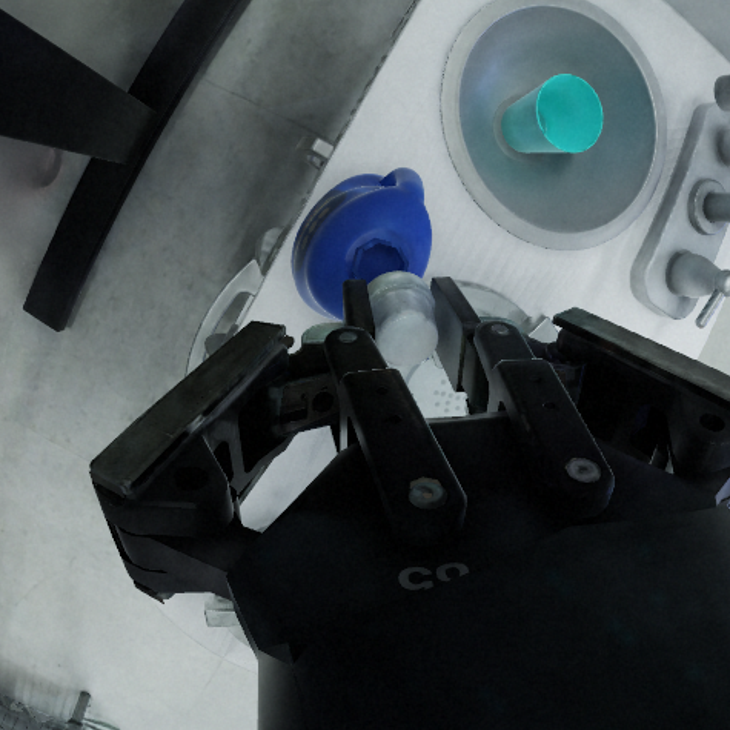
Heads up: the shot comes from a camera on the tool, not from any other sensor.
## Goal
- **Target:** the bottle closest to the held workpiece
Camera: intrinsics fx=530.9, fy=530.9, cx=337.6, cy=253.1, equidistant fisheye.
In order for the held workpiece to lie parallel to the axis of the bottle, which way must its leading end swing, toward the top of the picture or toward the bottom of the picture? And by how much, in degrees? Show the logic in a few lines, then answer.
Leading end at (395, 303)
20 mm back along its center line: (406, 335)
If it were straight, that would be at (409, 315)
The difference has a component of 20.9 px toward the bottom of the picture
At about 3.26 px/mm, that's 20.9 / 3.26 = 6.4 mm
Its rear end leans asin(6.4 / 20) = 19° that way, so its leading end points toward the top of the picture
=> down, 19°
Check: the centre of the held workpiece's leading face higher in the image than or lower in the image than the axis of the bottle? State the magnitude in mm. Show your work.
Leading end at (395, 303), bottle at (381, 267)
Gap along the axis ≈ 7.1 mm
Pushed straight on, it lands at (391, 299)
Its miss has a component of 32.5 px toward the bottom of the picture
Scale that way ≈ 2.88 px/mm
Offset = 32.5 / 2.88 = 11.3 mm
=> lower, 11.3 mm
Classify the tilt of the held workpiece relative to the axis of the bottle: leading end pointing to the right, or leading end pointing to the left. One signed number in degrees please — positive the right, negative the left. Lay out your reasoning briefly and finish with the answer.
Leading end at (395, 303)
20 mm back along its center line: (406, 335)
If it were straight, that would be at (409, 315)
The difference has a component of 2.2 px to the left
At about 3.26 px/mm, that's 2.2 / 3.26 = 0.7 mm
Its rear end leans asin(0.7 / 20) = 2° that way, so its leading end points to the right
=> 2
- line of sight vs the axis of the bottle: 12°
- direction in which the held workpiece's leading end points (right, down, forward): [-0.06, -0.40, 0.91]
